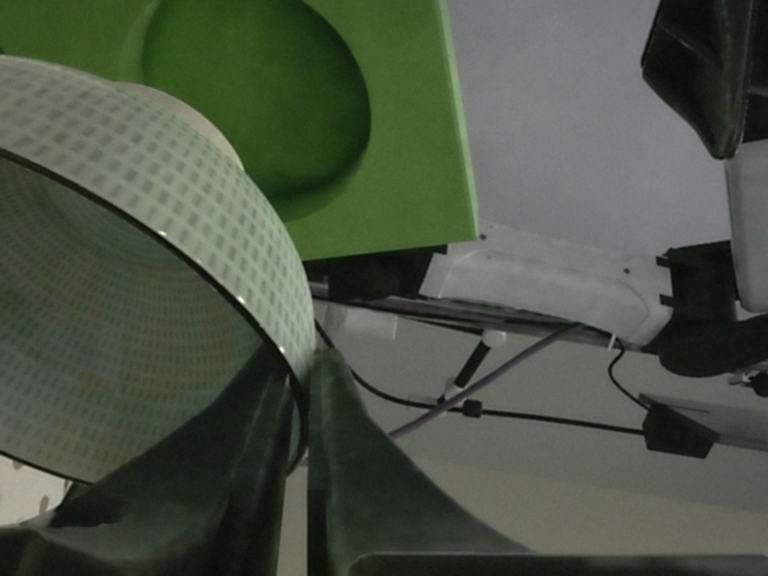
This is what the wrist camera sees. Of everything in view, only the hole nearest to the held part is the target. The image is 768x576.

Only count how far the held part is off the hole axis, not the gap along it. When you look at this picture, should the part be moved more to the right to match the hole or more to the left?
right

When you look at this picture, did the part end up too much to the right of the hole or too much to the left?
left

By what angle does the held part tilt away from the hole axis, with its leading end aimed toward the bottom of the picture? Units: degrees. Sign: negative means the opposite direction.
-13

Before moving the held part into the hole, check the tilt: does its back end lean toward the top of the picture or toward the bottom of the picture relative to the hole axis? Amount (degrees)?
13 degrees down

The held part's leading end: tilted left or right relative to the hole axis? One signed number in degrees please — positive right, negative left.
7

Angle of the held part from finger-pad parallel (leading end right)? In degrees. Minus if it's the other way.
15

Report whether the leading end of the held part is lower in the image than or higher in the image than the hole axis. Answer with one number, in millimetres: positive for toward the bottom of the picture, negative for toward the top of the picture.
-10.4

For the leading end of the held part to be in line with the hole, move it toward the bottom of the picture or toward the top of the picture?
down

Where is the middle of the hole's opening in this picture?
(243, 113)

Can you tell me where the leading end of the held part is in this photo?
(155, 166)

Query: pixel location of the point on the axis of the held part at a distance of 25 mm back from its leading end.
(107, 237)

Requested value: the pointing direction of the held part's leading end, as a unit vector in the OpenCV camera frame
[0.23, -0.73, 0.64]

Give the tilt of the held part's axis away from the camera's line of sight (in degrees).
49

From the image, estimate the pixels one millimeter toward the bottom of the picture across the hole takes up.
3.0

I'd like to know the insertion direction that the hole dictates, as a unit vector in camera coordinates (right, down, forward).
[0.12, -0.58, 0.81]

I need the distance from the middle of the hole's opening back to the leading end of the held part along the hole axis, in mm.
60.2

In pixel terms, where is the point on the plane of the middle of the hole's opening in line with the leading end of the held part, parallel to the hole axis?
(227, 80)
